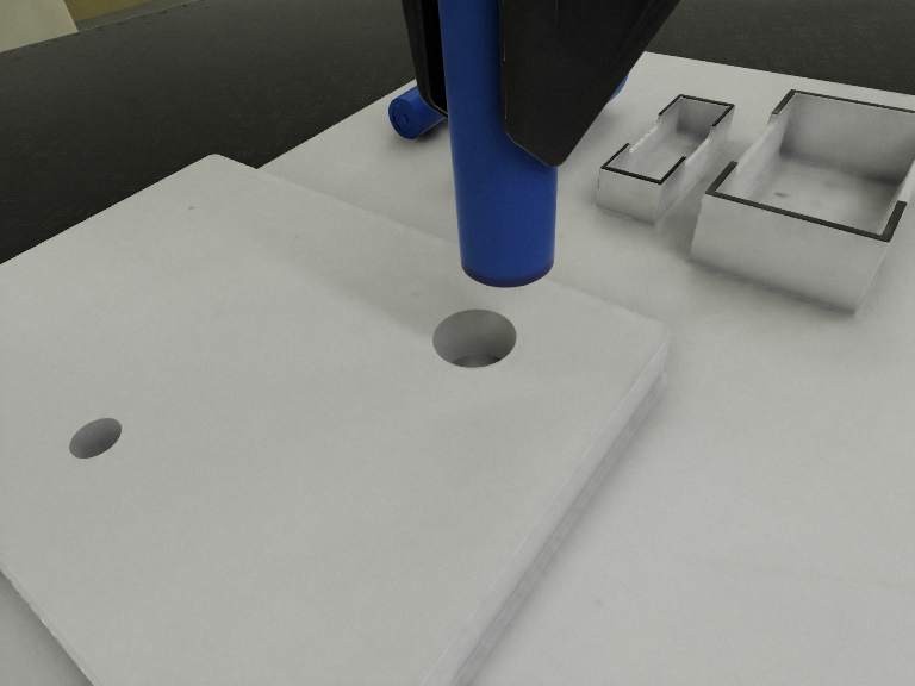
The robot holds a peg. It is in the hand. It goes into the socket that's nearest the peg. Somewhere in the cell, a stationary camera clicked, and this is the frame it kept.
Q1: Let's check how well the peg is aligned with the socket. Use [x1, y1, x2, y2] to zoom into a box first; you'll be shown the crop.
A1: [350, 90, 710, 450]
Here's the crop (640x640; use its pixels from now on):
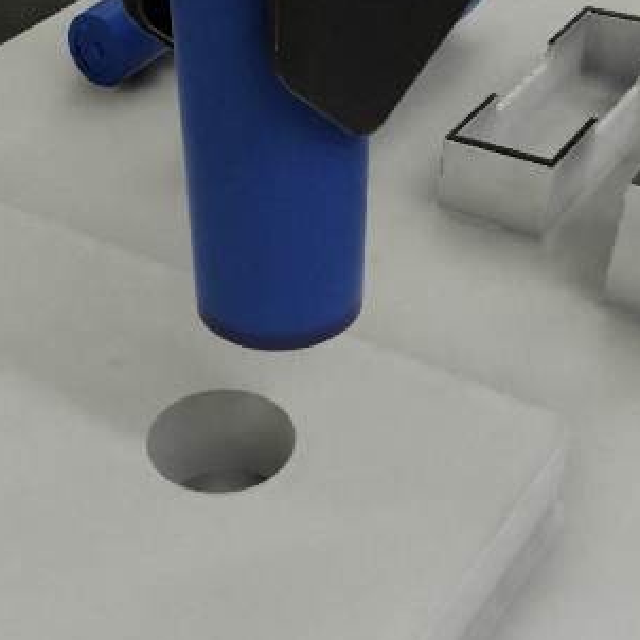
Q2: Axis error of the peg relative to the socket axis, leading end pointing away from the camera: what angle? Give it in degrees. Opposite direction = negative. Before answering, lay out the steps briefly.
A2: Leading end at x=279, y=303
20 mm back along its center line: x=275, y=108
If it were straight, that would be at x=274, y=111
The difference has a component of 2.5 px further from the camera
At about 5.75 px/mm, that's 2.5 / 5.75 = 0.4 mm
Its back end leans asin(0.4 / 20) = 1° that way, so its leading end points nearer to the camera
Answer: -1
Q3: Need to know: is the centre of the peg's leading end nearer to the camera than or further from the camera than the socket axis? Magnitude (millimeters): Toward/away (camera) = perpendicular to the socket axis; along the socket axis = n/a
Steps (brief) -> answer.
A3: Leading end at x=279, y=303, socket at x=220, y=438
Gap along the axis ≈ 21.8 mm
Pushed straight in, it lands at x=283, y=462
Its miss has a component of 27.6 px nearer to the camera
Scale that way ≈ 6.26 px/mm
Offset = 27.6 / 6.26 = 4.4 mm
Answer: 4.4 mm nearer
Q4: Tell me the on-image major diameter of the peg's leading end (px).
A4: 166
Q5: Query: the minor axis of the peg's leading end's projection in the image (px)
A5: 98
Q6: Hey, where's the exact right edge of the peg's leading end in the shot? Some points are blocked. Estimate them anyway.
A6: x=362, y=298
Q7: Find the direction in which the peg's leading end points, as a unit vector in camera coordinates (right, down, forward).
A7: [0.07, 0.73, 0.68]
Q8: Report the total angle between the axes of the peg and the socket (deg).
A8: 1
